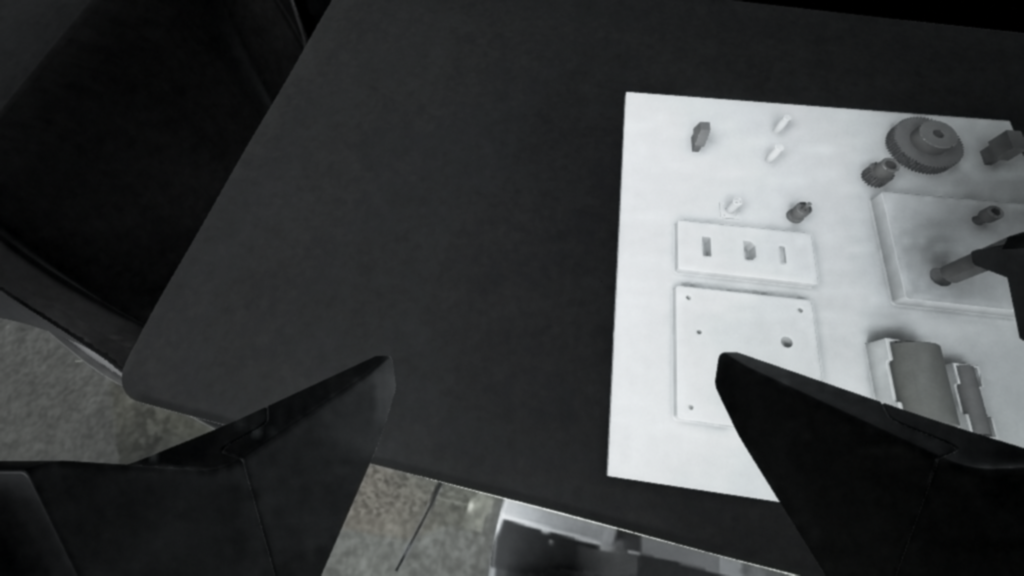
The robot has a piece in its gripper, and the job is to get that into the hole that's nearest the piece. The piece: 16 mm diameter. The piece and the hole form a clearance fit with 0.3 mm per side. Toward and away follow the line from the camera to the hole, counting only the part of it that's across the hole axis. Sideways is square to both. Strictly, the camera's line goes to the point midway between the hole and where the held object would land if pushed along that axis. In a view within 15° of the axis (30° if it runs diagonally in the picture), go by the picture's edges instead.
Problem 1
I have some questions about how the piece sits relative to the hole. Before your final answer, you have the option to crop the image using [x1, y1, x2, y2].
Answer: [890, 210, 990, 310]
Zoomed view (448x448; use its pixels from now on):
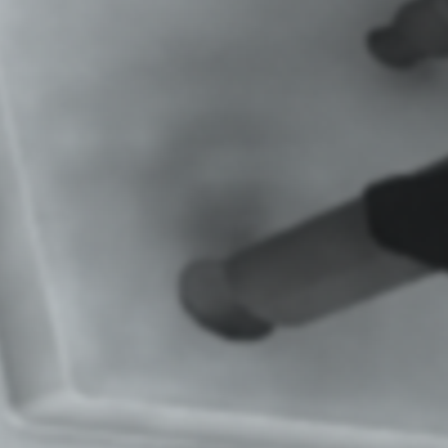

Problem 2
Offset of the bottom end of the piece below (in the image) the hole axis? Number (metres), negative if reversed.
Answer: 0.0009

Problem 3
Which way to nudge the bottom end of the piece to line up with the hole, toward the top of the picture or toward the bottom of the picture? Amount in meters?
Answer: 0.0009 m up
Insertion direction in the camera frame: [0.03, 0.36, 0.93]
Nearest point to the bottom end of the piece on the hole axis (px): (276, 279)
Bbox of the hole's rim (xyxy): [178, 258, 277, 340]

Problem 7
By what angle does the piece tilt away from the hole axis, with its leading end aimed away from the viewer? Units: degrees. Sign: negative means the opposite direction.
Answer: -1
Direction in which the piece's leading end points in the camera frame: [0.02, 0.39, 0.92]
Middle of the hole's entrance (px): (228, 299)
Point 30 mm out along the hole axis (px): (397, 230)
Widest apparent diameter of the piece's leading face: 106 px
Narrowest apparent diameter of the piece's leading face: 68 px
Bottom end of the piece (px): (270, 287)

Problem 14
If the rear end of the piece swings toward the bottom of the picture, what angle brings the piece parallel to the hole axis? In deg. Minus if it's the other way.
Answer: 1
